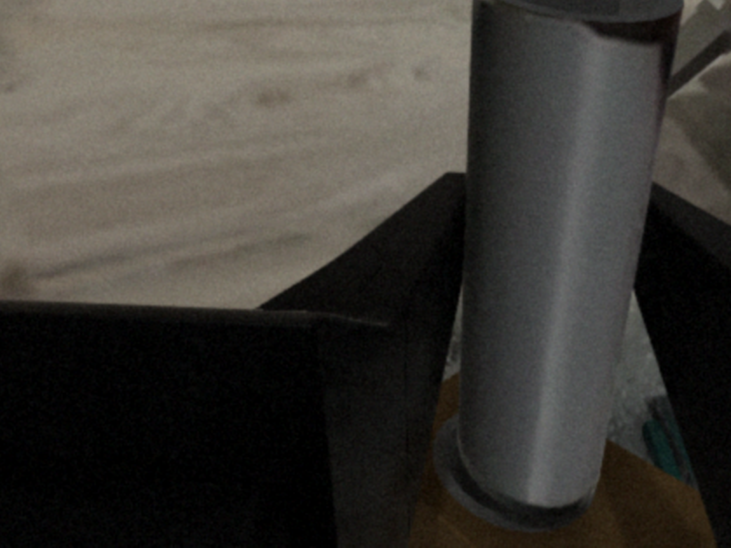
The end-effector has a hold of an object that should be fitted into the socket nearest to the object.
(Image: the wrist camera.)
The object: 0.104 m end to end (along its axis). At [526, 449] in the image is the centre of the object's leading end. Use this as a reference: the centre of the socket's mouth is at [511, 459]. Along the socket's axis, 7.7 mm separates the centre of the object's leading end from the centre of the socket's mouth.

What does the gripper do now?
Swing the object's rear end 12° away from the viewer, pivoting on its leading end. Move the object 3.1 mm to the left and 5.3 mm away from the viewer. Then guide it straight in.
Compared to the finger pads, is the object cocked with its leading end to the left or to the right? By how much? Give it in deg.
0°
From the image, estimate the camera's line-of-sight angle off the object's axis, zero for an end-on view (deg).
38°
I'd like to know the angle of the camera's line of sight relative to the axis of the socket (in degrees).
49°
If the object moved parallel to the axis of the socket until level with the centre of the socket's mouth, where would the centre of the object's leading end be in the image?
[524, 479]
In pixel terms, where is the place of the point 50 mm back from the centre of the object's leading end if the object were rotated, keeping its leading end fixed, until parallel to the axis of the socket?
[540, 237]
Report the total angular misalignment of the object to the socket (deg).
12°
